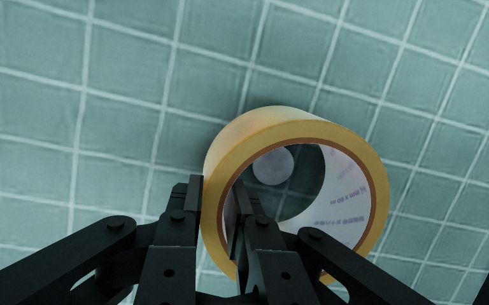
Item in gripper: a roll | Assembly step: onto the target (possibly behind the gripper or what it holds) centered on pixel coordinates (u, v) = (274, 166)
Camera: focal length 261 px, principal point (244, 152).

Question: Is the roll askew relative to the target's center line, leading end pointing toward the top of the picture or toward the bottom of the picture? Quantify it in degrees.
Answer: 0 deg

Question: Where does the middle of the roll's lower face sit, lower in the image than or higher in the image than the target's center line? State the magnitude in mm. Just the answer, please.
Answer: Lower, 6.1 mm

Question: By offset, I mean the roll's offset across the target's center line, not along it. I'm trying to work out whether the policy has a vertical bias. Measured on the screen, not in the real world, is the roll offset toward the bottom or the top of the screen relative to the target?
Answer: Bottom

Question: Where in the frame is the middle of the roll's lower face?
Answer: (273, 175)

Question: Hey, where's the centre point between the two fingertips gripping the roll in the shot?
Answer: (214, 199)

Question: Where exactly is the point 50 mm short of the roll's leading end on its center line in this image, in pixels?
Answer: (296, 212)

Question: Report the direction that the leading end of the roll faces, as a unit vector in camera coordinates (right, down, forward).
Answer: [-0.12, -0.29, 0.95]

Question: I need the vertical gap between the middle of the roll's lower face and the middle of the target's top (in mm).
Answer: 0.4 mm

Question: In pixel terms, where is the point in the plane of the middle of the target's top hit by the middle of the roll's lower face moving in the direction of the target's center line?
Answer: (273, 175)
